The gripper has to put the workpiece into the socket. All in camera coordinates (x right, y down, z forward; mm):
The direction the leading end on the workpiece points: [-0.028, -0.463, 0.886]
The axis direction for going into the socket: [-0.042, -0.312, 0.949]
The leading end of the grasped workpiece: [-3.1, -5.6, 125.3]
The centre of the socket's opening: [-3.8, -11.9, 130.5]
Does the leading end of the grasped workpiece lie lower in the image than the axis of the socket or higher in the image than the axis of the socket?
Lower

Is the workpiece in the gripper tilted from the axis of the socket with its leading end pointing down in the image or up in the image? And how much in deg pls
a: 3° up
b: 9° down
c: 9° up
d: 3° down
c

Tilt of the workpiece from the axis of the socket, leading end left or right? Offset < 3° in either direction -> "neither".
neither
